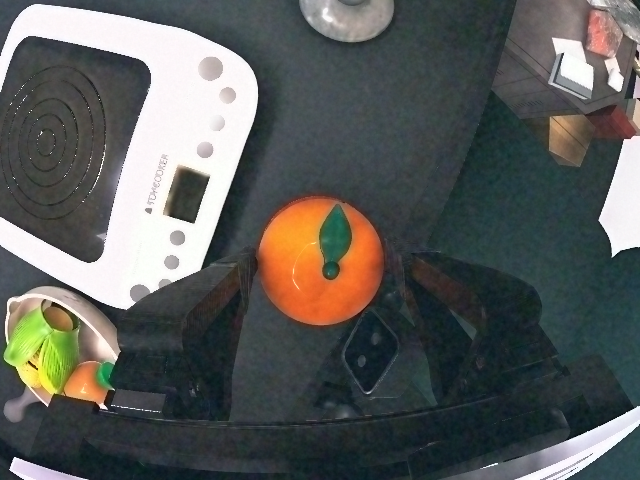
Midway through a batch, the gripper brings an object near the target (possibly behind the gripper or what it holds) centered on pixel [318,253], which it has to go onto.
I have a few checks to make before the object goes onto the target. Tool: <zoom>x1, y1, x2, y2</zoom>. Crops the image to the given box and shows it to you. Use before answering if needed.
<zoom>170, 130, 400, 360</zoom>
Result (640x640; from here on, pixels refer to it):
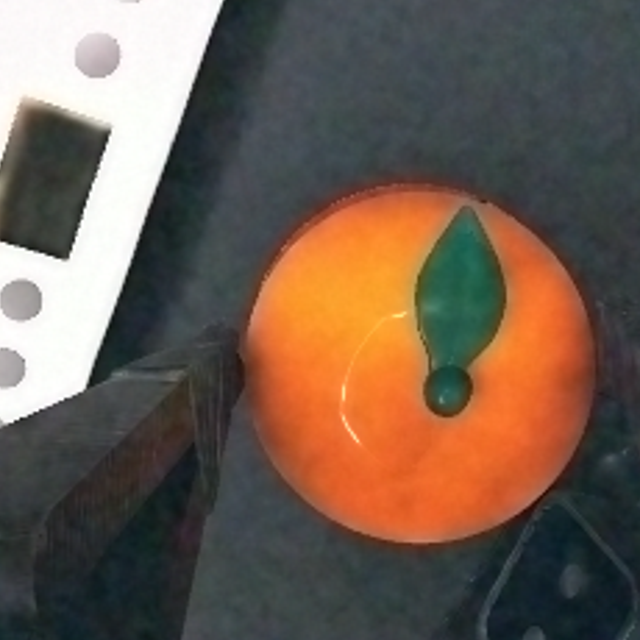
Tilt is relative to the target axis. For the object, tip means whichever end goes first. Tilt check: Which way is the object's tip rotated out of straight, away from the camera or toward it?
The tip is rotated 8.4° away from the camera.
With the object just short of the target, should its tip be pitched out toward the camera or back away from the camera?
Out toward the camera
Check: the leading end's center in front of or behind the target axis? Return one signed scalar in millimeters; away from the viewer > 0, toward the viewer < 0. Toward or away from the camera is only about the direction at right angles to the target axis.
-0.4
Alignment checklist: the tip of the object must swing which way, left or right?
right
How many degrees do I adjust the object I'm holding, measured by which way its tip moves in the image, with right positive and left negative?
2.9°
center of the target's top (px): [411, 344]
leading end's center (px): [419, 366]
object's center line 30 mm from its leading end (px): [441, 401]
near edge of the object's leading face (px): [366, 199]
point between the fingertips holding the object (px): [419, 325]
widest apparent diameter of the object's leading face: 344 px
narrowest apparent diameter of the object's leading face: 335 px
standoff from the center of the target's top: 14.4 mm
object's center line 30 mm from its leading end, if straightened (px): [439, 433]
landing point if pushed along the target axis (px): [411, 342]
